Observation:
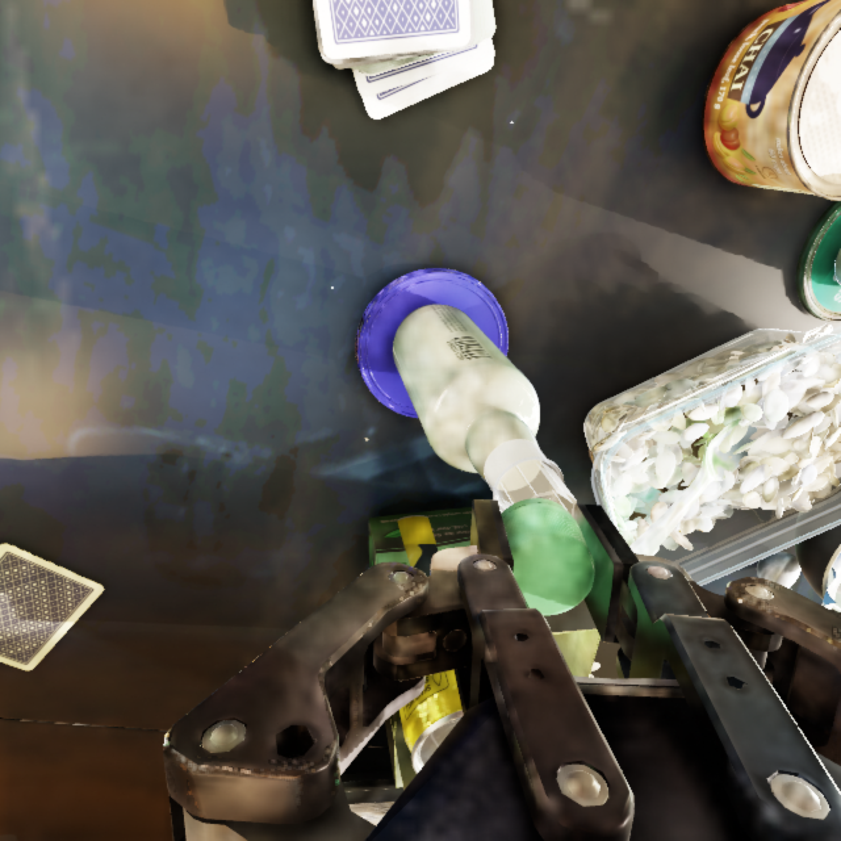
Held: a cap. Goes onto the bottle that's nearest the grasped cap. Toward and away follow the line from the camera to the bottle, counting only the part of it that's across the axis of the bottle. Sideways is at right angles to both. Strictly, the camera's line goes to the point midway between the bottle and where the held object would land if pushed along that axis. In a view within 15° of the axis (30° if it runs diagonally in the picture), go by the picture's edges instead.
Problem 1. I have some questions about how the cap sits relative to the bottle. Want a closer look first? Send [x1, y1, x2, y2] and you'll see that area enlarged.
[400, 450, 570, 620]
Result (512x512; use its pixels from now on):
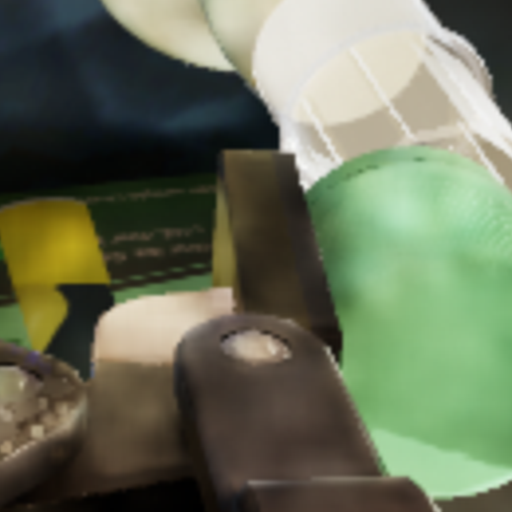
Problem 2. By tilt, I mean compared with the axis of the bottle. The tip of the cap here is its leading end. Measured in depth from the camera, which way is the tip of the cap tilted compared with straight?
Away from the camera
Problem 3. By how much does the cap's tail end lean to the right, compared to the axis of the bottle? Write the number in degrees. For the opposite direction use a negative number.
-6
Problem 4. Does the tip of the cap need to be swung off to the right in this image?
No.
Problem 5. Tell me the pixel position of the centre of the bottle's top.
[441, 202]
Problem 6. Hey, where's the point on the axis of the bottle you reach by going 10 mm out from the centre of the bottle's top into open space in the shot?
[482, 264]
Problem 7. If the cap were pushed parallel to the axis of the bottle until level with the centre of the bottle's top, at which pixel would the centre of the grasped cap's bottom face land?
[377, 214]
